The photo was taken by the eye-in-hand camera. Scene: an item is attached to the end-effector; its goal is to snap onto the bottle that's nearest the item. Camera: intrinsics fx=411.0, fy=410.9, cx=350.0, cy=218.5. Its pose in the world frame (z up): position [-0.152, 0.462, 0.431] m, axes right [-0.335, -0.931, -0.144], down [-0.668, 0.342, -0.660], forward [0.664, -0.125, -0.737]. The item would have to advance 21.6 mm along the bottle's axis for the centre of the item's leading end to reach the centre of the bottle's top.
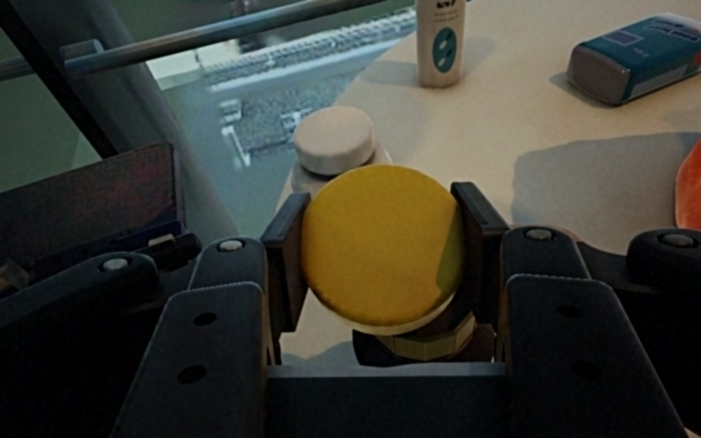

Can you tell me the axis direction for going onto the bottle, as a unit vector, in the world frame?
[0.00, 0.00, -1.00]
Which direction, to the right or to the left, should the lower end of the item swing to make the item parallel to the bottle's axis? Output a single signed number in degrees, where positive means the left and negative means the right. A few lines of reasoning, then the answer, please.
Lower end at x=383, y=258
10 mm back along its center line: x=382, y=245
If it were straight, that would be at x=379, y=235
The difference has a component of 1.9 px to the right
At about 3.92 px/mm, that's 1.9 / 3.92 = 0.5 mm
Its upper end leans asin(0.5 / 10) = 3° that way, so its lower end points to the left
=> -3
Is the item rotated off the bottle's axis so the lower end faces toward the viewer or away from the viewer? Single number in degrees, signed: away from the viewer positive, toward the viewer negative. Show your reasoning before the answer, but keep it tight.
Lower end at x=383, y=258
10 mm back along its center line: x=382, y=245
If it were straight, that would be at x=379, y=235
The difference has a component of 9.1 px toward the viewer
At about 3.06 px/mm, that's 9.1 / 3.06 = 3.0 mm
Its upper end leans asin(3.0 / 10) = 17° that way, so its lower end points away from the viewer
=> 17
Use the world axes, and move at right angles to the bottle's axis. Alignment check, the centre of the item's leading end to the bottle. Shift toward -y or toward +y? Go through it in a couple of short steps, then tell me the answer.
Move to the right ≈ 9.9 mm, along [-0.35, -0.94, 0.00]
Move away from the viewer ≈ 3.0 mm, along [0.94, -0.35, 0.00]
y: 9.9 × -0.94 + 3.0 × -0.35 = -10.4 mm
=> -y
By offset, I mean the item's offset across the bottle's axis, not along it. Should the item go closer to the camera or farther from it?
Farther
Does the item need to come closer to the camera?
No.
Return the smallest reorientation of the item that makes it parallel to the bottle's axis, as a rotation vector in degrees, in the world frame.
[3, 17, 0]
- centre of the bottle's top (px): x=419, y=288
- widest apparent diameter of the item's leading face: 152 px
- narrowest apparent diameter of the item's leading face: 144 px
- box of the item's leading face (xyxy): [308, 191, 460, 336]
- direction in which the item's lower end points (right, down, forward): [0.09, 0.41, 0.91]
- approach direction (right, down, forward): [0.14, 0.66, 0.74]
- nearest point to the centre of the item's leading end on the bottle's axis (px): x=418, y=246
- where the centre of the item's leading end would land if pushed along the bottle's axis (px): x=389, y=298
